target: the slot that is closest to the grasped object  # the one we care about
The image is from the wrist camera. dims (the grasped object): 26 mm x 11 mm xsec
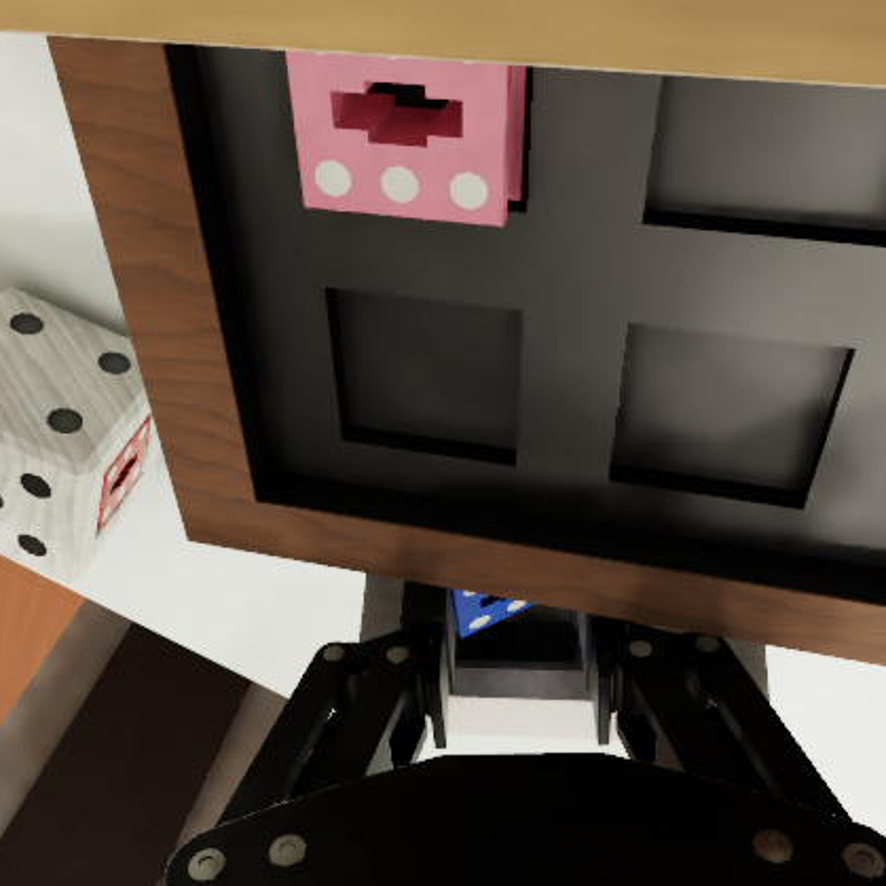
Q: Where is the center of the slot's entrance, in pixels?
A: (507, 628)

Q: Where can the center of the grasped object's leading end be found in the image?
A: (506, 591)

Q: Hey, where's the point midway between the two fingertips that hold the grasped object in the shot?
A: (515, 584)

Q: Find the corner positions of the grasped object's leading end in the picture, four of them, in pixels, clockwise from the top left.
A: (437, 597), (551, 544), (575, 586), (459, 640)

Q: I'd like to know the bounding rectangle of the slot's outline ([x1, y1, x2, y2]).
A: [439, 596, 578, 662]

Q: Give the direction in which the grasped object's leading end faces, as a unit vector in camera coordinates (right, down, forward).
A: [0.09, 0.50, 0.86]

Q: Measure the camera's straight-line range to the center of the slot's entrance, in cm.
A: 19.8 cm

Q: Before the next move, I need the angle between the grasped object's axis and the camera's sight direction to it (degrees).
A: 23 deg

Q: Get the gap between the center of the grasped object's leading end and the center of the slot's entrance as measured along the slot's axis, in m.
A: 0.0035 m

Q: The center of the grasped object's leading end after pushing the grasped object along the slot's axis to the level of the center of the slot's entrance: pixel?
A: (507, 597)

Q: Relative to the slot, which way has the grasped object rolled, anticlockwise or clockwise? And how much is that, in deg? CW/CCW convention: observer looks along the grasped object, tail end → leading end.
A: Anticlockwise, 29 deg

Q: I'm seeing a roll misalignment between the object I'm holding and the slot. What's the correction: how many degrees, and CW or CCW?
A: 29° CW

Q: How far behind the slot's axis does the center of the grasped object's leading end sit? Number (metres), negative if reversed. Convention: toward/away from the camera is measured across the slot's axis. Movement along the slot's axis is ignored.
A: +0.0064

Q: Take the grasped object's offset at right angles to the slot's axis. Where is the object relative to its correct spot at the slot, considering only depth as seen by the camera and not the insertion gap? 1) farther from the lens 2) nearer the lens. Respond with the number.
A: 1

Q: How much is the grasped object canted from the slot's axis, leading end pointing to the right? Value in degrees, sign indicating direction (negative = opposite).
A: -4

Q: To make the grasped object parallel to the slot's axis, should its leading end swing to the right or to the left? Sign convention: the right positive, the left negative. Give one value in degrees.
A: +4

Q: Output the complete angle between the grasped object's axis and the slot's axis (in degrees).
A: 5 deg
